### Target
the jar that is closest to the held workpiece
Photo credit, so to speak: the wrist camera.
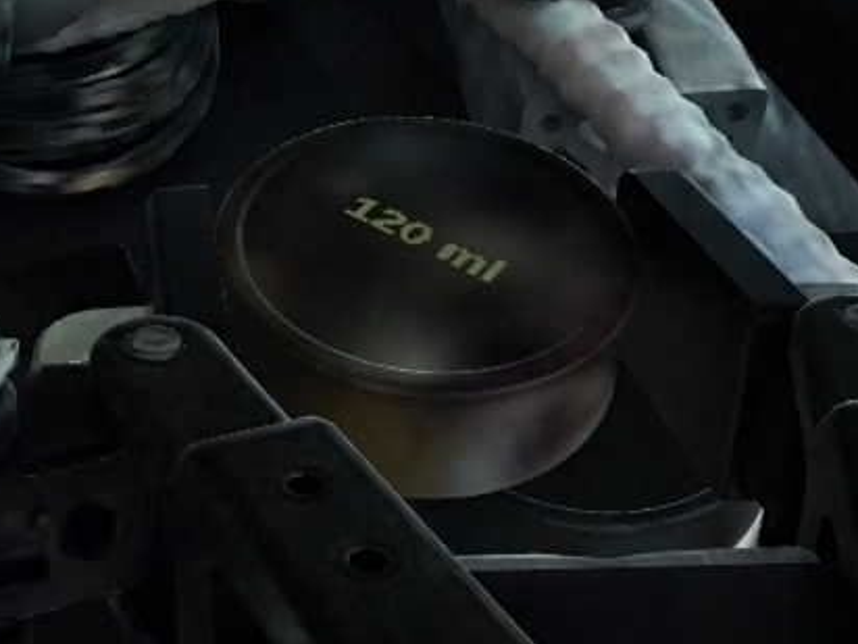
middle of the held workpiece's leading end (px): (409, 341)
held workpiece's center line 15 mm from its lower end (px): (422, 246)
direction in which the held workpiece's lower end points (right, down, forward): [0.03, 0.79, 0.61]
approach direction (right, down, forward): [0.11, 0.77, 0.63]
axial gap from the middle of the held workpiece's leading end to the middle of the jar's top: 3 mm
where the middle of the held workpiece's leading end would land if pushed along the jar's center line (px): (408, 358)
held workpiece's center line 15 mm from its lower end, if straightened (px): (412, 249)
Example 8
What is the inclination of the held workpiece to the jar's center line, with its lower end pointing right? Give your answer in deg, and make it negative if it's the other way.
-4
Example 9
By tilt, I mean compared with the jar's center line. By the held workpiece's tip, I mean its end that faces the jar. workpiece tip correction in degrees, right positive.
4
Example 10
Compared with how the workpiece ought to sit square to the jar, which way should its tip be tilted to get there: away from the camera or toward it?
Away from the camera
